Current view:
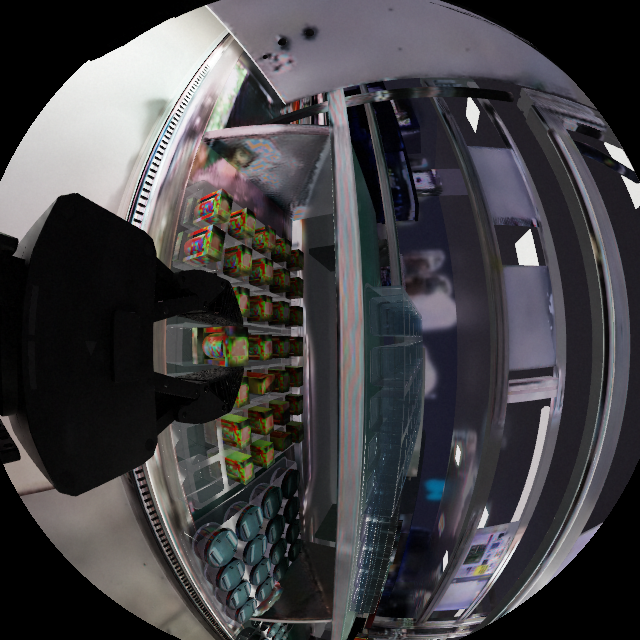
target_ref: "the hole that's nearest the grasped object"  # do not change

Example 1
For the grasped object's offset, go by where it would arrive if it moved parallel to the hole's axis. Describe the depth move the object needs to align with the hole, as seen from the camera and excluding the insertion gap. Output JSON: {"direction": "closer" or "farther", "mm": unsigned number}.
{"direction": "closer", "mm": 4.8}
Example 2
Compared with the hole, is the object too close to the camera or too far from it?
Too far
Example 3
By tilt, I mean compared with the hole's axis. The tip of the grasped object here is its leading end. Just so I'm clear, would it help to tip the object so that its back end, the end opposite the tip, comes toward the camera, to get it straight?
No
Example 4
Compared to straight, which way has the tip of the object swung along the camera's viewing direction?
Away from the camera
